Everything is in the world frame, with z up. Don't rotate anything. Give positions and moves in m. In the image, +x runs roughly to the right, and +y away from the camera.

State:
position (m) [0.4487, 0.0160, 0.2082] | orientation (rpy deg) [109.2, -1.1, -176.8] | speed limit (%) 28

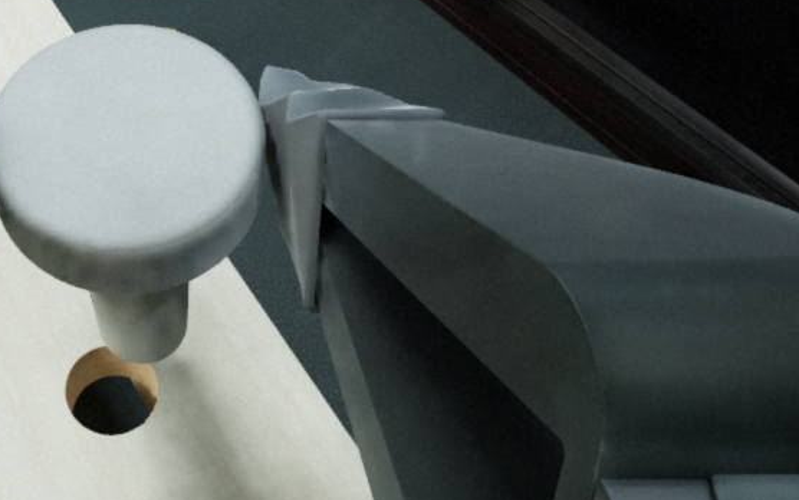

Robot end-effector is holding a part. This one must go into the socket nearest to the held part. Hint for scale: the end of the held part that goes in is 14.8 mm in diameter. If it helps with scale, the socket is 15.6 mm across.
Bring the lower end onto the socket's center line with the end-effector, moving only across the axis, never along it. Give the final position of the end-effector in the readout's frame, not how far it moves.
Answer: [0.4432, 0.0099, 0.2082]
